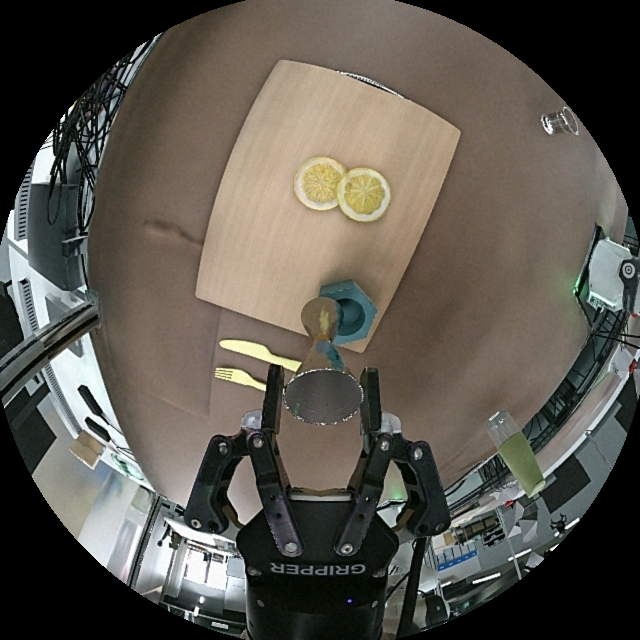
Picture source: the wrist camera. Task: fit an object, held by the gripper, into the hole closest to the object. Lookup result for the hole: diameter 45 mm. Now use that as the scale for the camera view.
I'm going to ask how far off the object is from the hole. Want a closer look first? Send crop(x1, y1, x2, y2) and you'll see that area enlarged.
crop(220, 220, 430, 430)
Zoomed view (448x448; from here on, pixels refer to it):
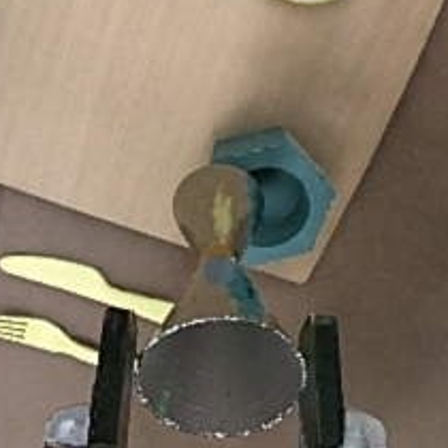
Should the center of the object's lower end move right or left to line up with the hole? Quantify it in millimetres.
23.4 mm right
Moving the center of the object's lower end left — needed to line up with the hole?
No
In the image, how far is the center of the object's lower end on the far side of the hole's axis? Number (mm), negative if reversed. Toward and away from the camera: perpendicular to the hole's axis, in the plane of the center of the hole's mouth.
-9.7
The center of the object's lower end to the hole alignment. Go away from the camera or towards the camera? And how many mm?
9.7 mm away
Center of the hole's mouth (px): (266, 208)
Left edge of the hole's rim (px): (222, 214)
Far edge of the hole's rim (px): (270, 247)
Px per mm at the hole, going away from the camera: 1.8
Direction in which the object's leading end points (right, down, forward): [0.00, -0.43, 0.90]
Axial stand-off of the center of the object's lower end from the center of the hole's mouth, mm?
Hard to tell at this size: about 0 to 22 mm. A closer look would help.
